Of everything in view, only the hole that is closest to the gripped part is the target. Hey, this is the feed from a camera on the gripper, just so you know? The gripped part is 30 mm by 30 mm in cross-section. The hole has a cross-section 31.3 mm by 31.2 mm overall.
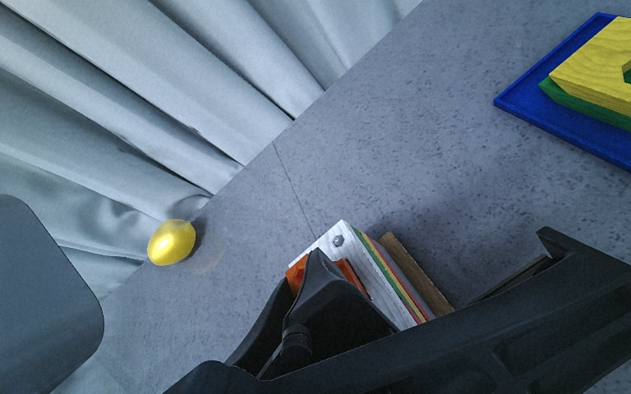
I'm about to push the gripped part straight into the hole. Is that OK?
Not yet. Tilt the gripped part's back end 7° down in the image and 3° towards the camera, pivoting on its leading end. Twist it 2° clockwise, as seen from its back end. Shift the gripped part 1.7 mm up in the image and 3.6 mm away from the camera. Then slide it straight in.

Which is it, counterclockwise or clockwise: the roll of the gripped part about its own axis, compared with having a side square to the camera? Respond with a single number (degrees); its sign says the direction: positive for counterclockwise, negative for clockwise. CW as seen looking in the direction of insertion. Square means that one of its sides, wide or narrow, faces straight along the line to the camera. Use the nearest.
-32

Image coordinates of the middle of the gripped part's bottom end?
(340, 294)

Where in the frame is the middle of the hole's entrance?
(339, 291)

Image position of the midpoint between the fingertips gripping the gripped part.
(308, 272)

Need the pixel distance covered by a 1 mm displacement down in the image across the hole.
1.6

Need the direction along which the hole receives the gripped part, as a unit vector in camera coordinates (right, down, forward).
[0.56, 0.39, 0.73]

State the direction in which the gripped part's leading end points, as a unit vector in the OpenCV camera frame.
[0.57, 0.50, 0.65]

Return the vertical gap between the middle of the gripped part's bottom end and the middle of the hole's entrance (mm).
4.6 mm

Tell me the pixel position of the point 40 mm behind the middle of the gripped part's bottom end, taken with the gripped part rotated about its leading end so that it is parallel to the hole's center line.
(301, 285)

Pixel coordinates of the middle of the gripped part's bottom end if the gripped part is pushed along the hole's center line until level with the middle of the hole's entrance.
(343, 295)
